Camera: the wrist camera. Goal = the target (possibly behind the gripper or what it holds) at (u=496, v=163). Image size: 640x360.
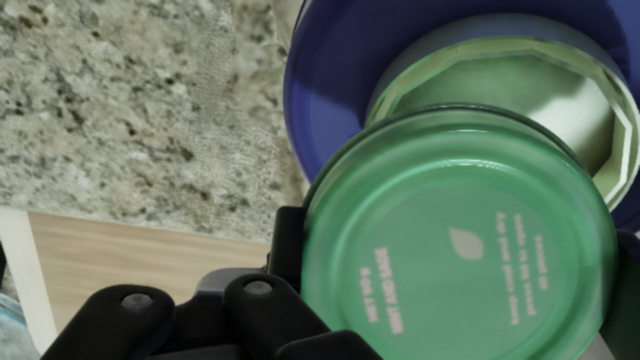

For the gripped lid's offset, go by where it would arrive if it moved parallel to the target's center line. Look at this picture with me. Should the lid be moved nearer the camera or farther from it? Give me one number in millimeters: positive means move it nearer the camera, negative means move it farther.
+9.7 mm
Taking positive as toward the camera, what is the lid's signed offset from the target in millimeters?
-9.7 mm
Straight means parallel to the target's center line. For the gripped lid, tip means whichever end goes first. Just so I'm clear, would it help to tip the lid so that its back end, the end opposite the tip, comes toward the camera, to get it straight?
No
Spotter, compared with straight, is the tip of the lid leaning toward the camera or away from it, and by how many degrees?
Away from the camera, 18°
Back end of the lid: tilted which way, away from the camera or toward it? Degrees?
Toward the camera, 18°
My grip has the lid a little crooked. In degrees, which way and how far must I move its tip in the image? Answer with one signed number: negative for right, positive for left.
-9°
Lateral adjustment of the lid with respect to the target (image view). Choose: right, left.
Right
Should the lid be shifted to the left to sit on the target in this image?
No
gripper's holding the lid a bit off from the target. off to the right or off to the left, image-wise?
to the left
